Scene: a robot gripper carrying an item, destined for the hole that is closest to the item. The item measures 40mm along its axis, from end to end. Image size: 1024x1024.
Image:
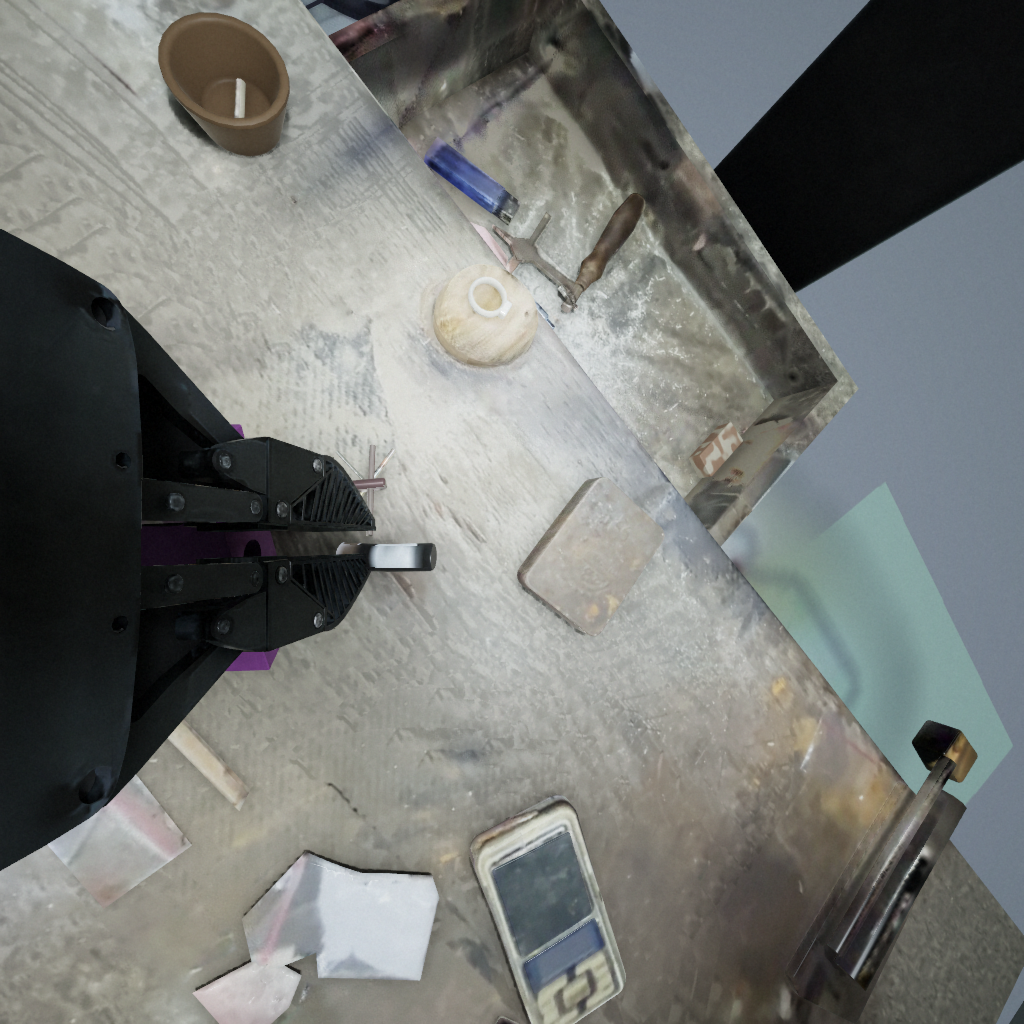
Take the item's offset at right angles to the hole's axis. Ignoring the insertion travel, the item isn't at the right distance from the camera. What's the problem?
It's too far from the camera.
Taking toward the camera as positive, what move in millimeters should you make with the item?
6 mm
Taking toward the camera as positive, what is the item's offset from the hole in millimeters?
-6 mm
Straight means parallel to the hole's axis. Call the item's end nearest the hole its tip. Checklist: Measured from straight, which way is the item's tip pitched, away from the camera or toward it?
The tip is pitched 15° away from the camera.
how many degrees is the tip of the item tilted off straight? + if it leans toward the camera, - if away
-15°
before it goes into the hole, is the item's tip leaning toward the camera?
no
